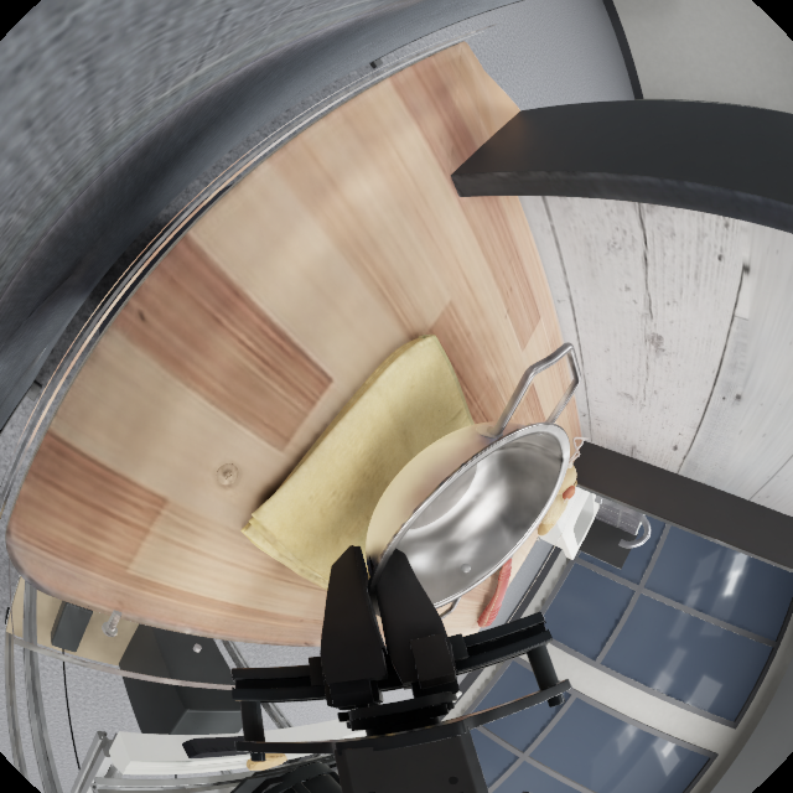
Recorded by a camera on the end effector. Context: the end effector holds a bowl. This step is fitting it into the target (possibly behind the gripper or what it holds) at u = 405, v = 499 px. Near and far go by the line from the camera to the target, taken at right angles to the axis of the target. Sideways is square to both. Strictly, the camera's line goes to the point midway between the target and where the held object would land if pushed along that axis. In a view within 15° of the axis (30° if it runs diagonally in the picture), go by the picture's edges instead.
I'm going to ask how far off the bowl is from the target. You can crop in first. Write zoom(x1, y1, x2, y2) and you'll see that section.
zoom(200, 260, 670, 730)
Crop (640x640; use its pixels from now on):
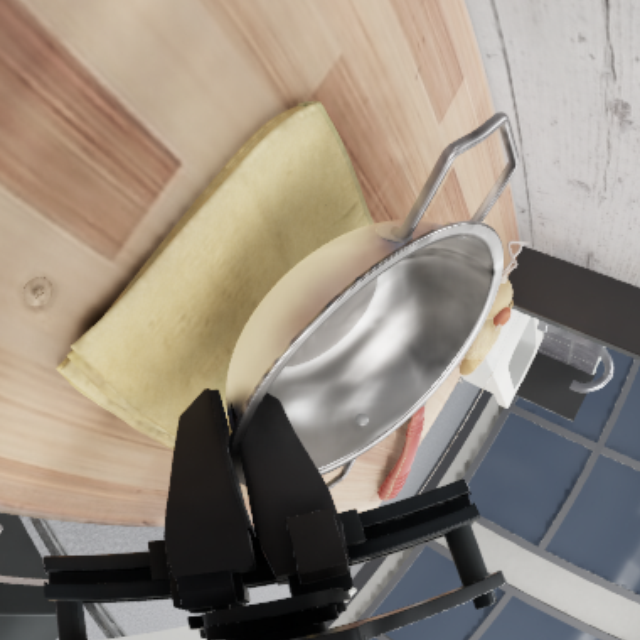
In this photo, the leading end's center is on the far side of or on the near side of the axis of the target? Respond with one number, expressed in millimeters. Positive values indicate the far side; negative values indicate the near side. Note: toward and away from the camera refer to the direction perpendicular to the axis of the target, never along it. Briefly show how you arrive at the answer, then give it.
Leading end at (320, 311), target at (279, 325)
Gap along the axis ≈ 10.1 mm
Pushed straight in, it lands at (296, 298)
Its miss has a component of 0.5 px to the far side
Scale that way ≈ 1.78 px/mm
Offset = 0.5 / 1.78 = 0.3 mm
=> 0.3
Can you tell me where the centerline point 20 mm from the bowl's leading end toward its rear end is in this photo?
(361, 354)
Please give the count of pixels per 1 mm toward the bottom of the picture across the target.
3.1
